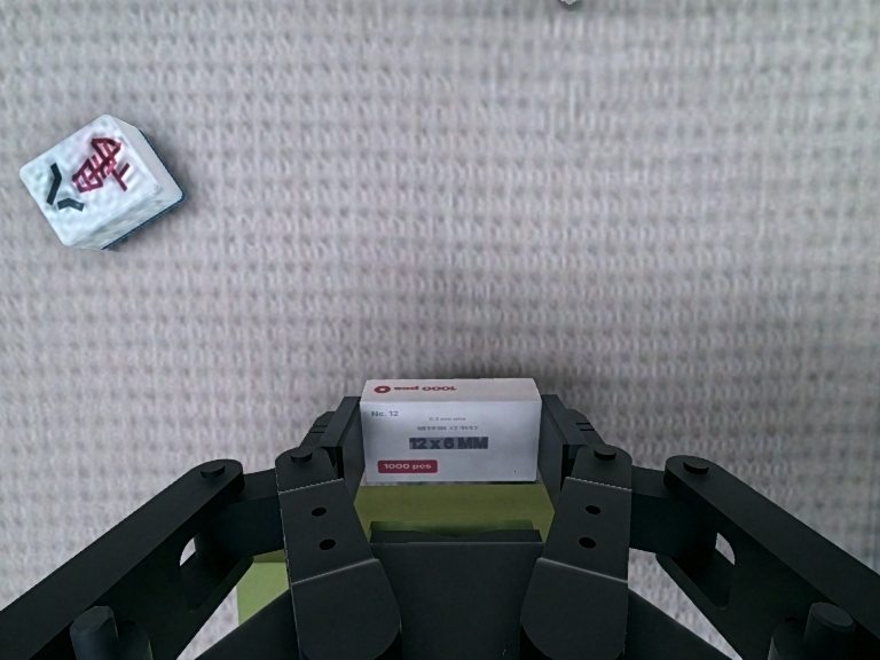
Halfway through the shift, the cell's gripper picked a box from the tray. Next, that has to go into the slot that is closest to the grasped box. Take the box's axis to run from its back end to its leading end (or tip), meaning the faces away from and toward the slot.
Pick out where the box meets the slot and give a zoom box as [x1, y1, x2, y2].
[230, 210, 620, 600]
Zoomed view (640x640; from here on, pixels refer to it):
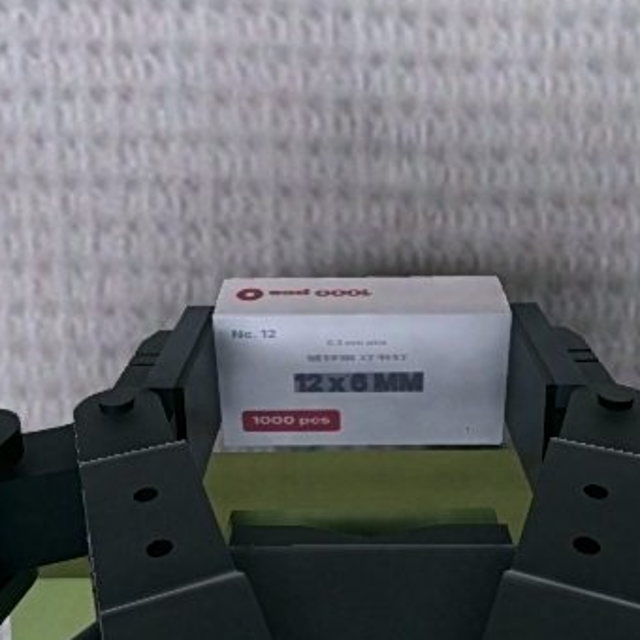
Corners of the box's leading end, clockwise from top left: (234, 400), (489, 398), (502, 445), (223, 447)
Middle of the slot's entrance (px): (363, 532)
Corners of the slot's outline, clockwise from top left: (231, 510), (493, 507), (512, 558), (216, 560)
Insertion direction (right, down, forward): [0.01, 0.99, 0.11]
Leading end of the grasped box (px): (362, 422)
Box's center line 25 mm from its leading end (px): (361, 316)
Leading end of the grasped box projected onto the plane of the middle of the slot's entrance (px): (363, 546)

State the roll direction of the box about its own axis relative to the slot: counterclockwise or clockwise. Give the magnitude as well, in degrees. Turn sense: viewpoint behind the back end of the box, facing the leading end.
0°
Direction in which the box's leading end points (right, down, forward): [0.01, 0.93, 0.37]

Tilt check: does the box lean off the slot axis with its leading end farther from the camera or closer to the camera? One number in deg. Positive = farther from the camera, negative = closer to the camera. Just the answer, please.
+15

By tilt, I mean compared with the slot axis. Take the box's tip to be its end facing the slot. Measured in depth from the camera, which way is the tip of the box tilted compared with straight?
Away from the camera

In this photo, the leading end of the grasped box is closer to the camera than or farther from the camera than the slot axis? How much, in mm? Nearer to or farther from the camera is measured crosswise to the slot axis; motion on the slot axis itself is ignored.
Closer, 5.3 mm

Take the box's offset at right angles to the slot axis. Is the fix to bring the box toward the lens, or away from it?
Away from the lens, 5.3 mm.
